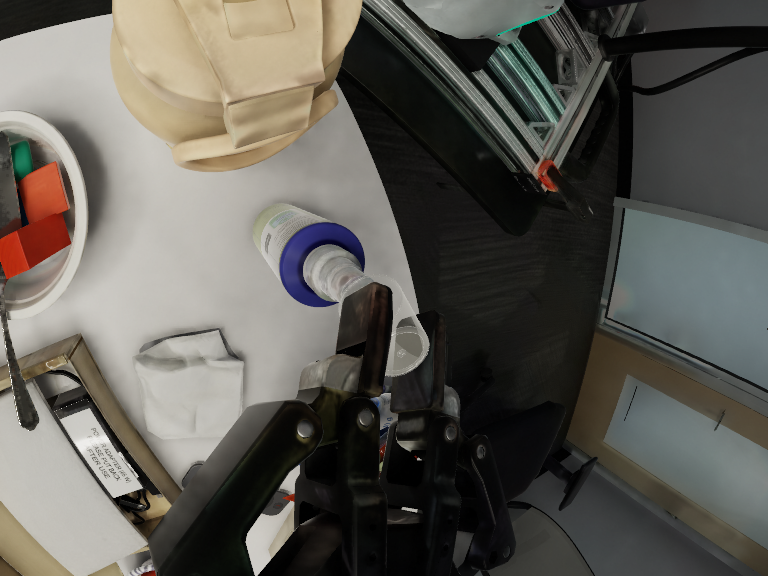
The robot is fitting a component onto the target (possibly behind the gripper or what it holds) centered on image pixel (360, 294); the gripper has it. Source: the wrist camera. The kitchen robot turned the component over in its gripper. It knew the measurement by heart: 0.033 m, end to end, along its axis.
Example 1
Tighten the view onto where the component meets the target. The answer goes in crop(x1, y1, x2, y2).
crop(300, 230, 450, 380)
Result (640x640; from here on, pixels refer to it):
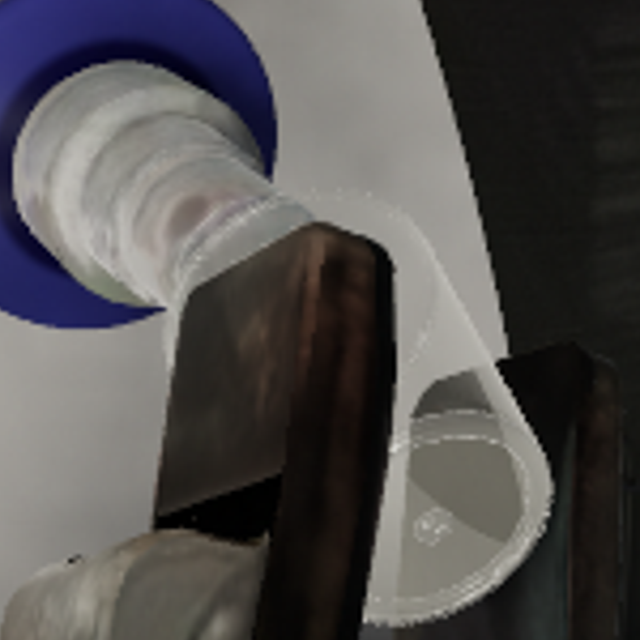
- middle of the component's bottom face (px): (303,315)
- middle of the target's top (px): (256,276)
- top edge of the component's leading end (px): (310,186)
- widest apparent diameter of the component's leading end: 288 px
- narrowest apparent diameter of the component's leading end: 231 px
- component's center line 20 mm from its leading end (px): (377,435)
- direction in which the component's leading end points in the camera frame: [-0.34, -0.47, 0.81]
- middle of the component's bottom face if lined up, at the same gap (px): (319,325)
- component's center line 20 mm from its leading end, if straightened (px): (403,393)
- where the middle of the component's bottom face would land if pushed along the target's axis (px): (241,266)
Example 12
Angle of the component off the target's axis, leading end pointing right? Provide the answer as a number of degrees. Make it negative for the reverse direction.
6.2
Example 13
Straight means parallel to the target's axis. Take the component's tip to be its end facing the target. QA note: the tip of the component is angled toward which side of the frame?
Right
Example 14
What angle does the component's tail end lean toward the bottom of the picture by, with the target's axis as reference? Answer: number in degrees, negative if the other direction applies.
10.5
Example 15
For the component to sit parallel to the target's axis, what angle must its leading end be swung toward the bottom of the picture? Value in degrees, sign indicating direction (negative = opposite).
10.5
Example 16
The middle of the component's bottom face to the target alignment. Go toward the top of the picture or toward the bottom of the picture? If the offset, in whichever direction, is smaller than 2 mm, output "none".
none
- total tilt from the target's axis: 12.2°
